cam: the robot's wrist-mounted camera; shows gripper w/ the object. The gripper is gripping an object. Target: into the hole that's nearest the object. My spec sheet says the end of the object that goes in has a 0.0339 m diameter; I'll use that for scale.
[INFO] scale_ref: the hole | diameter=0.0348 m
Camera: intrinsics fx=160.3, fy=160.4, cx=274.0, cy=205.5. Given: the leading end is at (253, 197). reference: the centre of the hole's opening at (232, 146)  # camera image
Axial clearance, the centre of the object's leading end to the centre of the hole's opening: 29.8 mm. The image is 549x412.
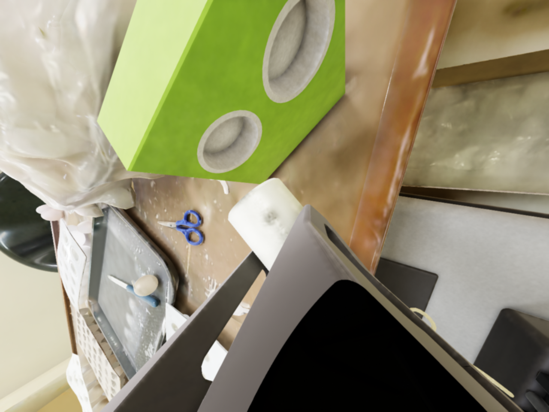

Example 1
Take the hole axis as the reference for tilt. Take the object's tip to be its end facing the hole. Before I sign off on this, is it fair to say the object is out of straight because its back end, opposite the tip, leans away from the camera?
Yes
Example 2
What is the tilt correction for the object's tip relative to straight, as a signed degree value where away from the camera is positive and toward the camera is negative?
+8.5°
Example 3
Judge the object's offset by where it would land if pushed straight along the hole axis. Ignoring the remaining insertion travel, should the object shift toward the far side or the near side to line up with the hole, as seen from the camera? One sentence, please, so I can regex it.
It should shift toward the near side.
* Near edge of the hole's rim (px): (218, 125)
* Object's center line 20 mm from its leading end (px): (277, 227)
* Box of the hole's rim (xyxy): [203, 116, 258, 169]
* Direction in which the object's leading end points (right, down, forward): [-0.64, -0.77, 0.07]
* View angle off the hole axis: 53.3 degrees
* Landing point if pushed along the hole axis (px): (221, 159)
